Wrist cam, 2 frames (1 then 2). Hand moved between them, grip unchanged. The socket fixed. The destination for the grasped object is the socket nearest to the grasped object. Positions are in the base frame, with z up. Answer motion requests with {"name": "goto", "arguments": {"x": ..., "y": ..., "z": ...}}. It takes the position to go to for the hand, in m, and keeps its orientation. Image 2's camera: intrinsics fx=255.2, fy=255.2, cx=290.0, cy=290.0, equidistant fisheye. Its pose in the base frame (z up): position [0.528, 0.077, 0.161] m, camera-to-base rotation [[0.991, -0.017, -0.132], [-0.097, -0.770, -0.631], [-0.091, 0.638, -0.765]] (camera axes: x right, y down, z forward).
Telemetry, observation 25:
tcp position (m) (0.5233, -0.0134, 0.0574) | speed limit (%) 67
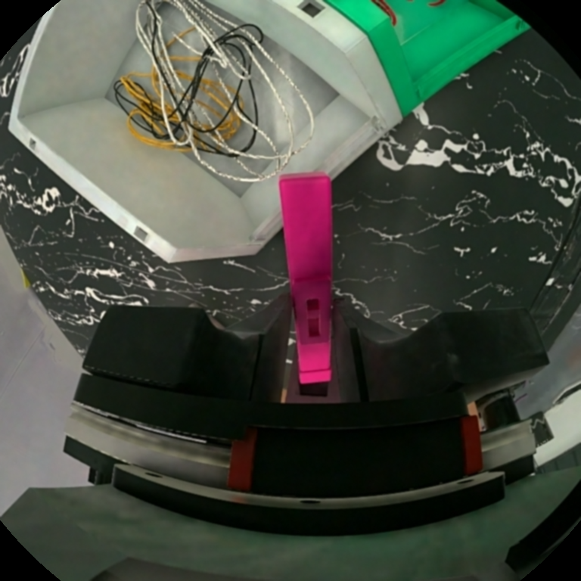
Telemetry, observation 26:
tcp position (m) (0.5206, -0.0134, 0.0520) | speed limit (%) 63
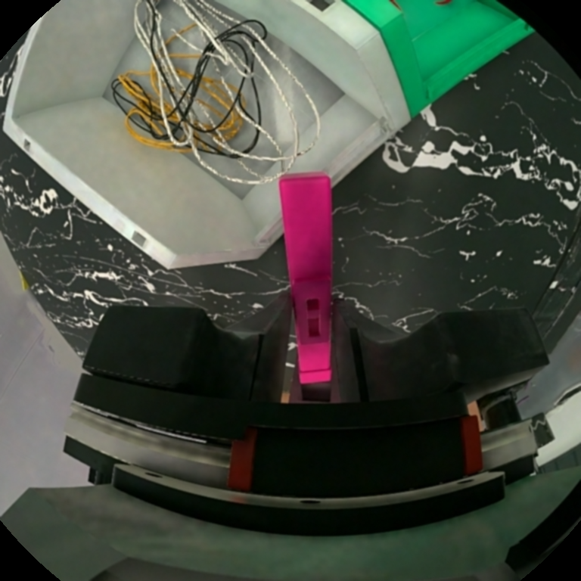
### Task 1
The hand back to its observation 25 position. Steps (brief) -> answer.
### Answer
Now at (0.5206, -0.0134, 0.0520)
Move by (0.0027, 0.0000, 0.0054)
x: 0.5206 + 0.0027 = 0.5233
y: -0.0134 + 0.0000 = -0.0134
z: 0.0520 + 0.0054 = 0.0574
Answer: {"name": "goto", "arguments": {"x": 0.5233, "y": -0.0134, "z": 0.0574}}
